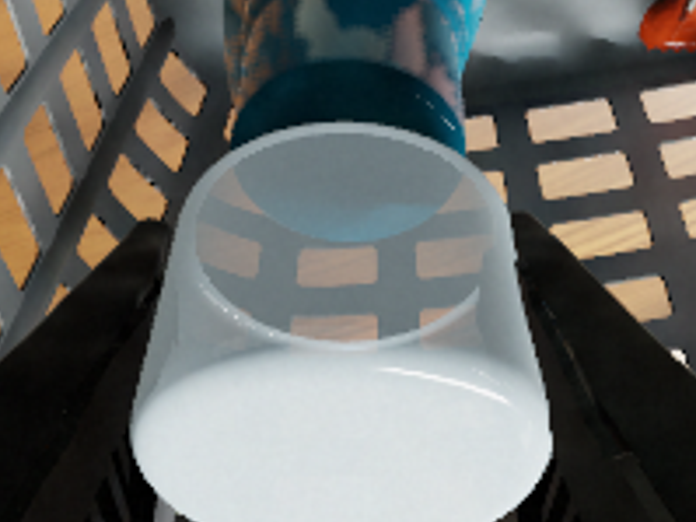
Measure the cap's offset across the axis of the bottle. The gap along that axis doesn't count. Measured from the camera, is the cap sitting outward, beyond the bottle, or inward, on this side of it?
Outward
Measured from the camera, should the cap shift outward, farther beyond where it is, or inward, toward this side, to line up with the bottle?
Inward
